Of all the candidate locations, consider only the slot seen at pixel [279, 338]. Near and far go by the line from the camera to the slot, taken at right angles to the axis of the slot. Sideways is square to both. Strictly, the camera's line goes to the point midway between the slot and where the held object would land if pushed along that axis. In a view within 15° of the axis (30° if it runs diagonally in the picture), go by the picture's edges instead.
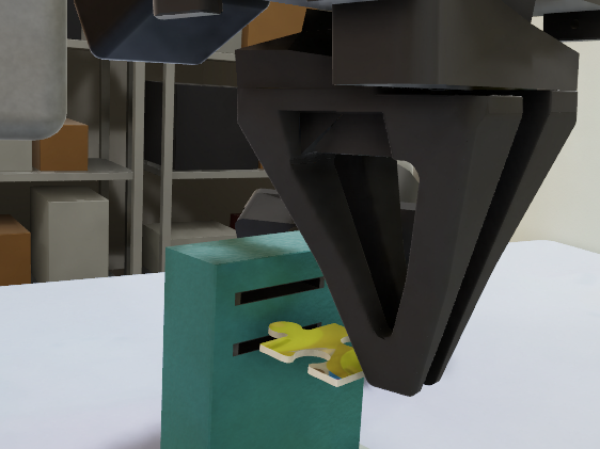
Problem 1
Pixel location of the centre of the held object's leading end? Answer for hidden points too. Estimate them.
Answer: (274, 325)
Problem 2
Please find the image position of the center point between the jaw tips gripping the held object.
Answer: (403, 385)
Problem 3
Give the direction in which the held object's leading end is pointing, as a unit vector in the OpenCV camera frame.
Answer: [-0.77, -0.19, 0.61]
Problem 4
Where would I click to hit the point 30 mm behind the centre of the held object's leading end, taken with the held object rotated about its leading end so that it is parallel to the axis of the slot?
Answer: (345, 355)
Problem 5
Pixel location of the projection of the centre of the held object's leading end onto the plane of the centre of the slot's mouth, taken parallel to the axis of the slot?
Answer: (265, 322)
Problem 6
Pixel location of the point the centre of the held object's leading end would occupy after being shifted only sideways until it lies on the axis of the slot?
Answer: (287, 341)
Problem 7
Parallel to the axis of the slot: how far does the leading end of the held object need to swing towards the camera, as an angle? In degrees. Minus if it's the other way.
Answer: -3.3
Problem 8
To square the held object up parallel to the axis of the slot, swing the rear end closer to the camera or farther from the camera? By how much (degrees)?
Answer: closer, 3.3 degrees
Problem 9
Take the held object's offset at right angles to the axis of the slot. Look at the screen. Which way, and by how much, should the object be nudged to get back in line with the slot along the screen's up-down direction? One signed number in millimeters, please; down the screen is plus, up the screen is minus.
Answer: +2.8 mm
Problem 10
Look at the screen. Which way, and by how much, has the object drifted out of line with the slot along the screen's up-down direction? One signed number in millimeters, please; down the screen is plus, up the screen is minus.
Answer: -2.8 mm
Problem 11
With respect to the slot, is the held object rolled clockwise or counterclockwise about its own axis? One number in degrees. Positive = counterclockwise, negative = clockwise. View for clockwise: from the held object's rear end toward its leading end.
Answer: -0.3
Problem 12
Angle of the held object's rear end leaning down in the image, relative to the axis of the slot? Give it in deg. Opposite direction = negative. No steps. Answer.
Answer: 0.4
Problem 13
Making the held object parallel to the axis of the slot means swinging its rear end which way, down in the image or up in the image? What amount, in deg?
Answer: up, 0.4 degrees
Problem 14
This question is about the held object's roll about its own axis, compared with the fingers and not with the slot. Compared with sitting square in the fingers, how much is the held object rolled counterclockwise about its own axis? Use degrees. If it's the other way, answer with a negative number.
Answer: -1.4
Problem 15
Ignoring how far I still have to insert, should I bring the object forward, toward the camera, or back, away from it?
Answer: I should bring it back.
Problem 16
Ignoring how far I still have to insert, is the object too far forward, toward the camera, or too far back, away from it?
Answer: It's too far forward.
